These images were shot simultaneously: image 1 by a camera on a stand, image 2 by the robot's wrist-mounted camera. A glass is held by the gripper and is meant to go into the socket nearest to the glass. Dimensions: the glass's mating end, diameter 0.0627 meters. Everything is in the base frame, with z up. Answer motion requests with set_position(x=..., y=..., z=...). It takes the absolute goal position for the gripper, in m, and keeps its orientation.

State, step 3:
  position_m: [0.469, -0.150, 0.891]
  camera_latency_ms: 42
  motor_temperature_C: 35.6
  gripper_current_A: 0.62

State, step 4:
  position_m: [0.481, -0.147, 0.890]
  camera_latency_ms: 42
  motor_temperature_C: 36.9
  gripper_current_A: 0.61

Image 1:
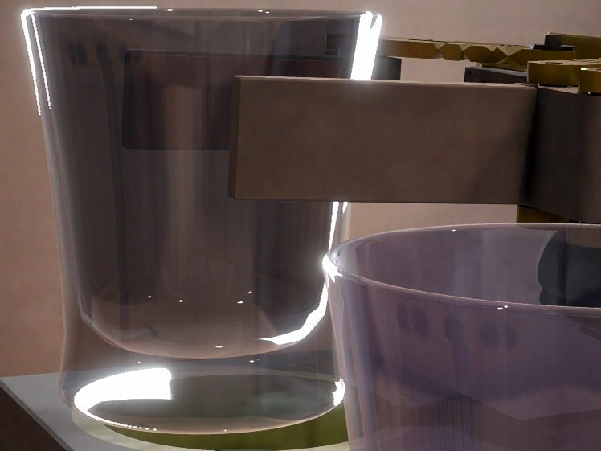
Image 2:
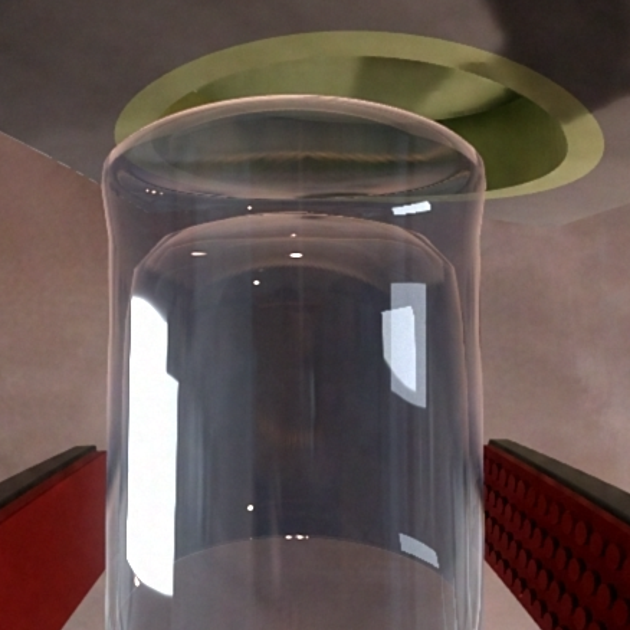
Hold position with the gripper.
set_position(x=0.481, y=-0.147, z=0.890)
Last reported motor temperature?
36.9 C
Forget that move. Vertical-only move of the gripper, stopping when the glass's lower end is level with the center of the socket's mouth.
set_position(x=0.481, y=-0.147, z=0.889)
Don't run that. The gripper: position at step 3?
[0.469, -0.150, 0.891]
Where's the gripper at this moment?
[0.481, -0.147, 0.890]
